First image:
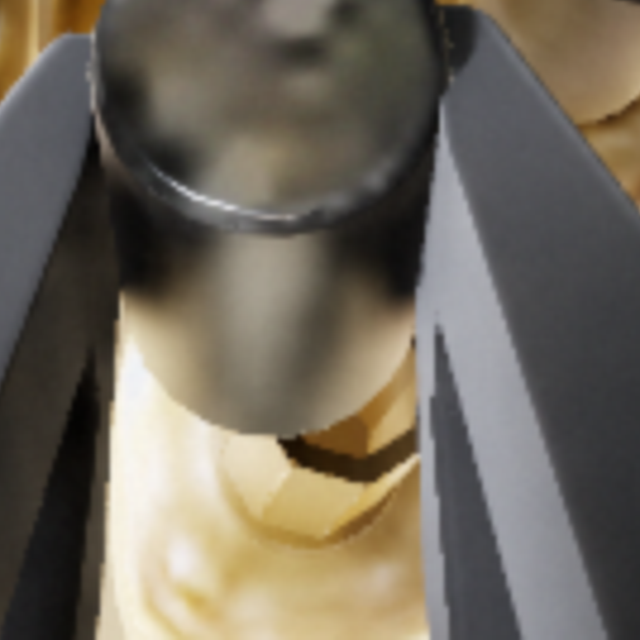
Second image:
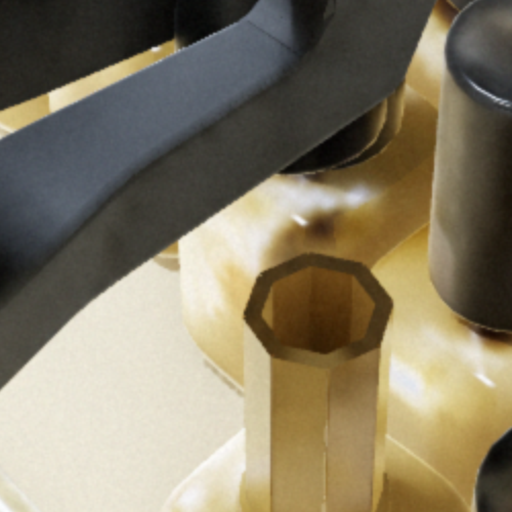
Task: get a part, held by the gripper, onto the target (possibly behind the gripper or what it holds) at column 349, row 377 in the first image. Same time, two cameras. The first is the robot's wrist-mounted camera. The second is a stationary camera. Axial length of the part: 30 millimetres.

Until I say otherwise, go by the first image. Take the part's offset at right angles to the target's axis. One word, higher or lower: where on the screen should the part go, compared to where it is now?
lower

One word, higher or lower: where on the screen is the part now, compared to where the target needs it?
higher
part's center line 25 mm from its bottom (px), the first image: (270, 93)
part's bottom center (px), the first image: (271, 290)
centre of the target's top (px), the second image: (318, 309)
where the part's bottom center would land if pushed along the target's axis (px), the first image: (247, 348)

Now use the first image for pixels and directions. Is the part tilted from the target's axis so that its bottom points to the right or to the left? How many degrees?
right, 5 degrees

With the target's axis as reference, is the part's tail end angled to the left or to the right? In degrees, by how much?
left, 5 degrees
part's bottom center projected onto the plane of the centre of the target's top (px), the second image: (279, 256)
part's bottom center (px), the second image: (279, 115)
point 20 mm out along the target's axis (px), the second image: (322, 134)

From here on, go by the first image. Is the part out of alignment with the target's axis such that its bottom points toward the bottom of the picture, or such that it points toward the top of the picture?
down

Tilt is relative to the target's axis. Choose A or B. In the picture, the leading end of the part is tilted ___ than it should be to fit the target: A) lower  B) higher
A

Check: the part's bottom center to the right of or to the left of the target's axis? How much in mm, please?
left, 6.1 mm
